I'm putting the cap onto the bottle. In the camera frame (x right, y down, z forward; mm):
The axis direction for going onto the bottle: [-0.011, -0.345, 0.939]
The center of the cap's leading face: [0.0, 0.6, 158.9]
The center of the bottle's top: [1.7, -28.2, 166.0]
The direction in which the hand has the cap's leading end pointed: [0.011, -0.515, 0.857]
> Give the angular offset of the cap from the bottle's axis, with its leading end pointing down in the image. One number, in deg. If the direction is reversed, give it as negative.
-10.8
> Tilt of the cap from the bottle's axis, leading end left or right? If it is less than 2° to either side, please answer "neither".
neither
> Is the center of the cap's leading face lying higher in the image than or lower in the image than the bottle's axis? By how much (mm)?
Lower, 24.5 mm
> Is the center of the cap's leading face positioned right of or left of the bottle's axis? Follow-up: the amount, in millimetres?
Left, 1.8 mm
